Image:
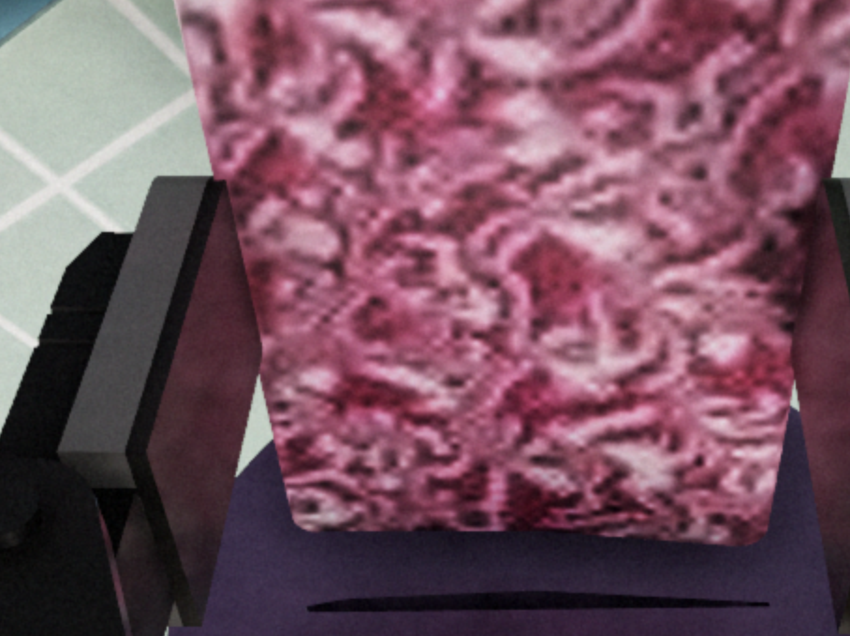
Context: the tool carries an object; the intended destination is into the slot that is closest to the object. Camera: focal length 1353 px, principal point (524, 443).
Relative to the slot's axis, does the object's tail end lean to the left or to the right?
Right

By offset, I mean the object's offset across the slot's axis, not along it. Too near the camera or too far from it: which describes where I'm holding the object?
Too far from it.

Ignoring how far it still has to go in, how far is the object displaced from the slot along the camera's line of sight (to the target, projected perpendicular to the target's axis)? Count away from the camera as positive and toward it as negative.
+4.6 mm

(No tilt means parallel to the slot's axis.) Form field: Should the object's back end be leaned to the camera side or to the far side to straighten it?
The back end should be leaned 4° to the camera side.

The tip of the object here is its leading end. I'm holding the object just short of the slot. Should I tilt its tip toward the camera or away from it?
Away from the camera.
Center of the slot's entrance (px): (534, 599)
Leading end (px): (529, 535)
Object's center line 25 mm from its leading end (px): (526, 387)
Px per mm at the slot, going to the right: 8.2
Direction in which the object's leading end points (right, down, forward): [0.01, 0.68, 0.73]
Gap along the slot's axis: 7.2 mm
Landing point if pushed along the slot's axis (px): (533, 568)
